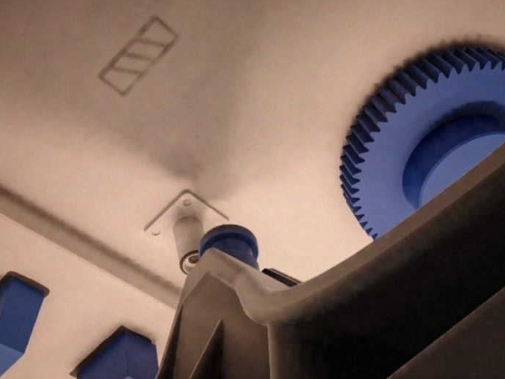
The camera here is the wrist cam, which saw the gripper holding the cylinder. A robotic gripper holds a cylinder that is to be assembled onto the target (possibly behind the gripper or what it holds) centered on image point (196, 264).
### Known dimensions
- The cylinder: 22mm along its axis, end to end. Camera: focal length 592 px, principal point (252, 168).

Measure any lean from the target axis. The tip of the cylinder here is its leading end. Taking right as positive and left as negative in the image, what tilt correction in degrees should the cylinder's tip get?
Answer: -7°

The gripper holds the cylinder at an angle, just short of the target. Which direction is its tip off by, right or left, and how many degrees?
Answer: Right, 7 degrees
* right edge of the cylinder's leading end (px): (257, 240)

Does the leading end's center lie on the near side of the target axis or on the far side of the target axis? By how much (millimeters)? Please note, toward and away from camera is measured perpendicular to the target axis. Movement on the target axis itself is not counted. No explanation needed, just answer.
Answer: 5.3 mm to the near side
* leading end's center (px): (228, 246)
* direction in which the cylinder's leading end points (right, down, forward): [-0.11, -0.53, 0.84]
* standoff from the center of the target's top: 2.8 mm

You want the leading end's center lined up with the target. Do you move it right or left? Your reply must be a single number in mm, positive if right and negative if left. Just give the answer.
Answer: -8.8

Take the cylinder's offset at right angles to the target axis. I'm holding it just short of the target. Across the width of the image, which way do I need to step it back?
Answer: To the left.
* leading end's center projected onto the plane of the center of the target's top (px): (225, 239)
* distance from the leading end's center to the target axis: 10.3 mm
